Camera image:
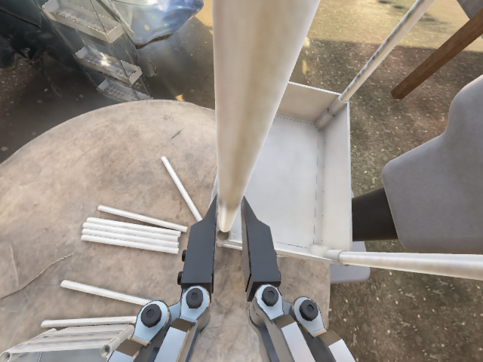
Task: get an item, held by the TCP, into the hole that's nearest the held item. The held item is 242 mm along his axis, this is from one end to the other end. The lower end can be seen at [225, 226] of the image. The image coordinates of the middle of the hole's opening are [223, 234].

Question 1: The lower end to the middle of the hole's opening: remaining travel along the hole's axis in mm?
Hard to tell when looking along the axis: probably 0 to 16 mm. A side view would help.
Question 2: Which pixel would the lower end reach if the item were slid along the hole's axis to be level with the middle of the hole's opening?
[225, 226]
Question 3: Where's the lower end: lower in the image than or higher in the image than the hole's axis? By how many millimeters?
10 mm higher
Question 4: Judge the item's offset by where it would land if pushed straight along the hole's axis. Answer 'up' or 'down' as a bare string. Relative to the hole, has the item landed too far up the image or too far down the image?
up
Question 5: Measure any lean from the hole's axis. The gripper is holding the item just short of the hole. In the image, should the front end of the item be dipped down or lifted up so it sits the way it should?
up
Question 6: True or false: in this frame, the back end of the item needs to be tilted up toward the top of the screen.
False
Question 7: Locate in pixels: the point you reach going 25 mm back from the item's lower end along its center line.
[225, 222]
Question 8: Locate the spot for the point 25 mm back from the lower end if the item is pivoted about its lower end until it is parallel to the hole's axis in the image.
[226, 223]
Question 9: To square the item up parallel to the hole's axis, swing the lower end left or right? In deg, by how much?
1° left
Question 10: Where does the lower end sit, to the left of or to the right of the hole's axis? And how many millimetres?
2 mm right
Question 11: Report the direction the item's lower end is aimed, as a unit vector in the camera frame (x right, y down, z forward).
[-0.10, 0.36, 0.93]
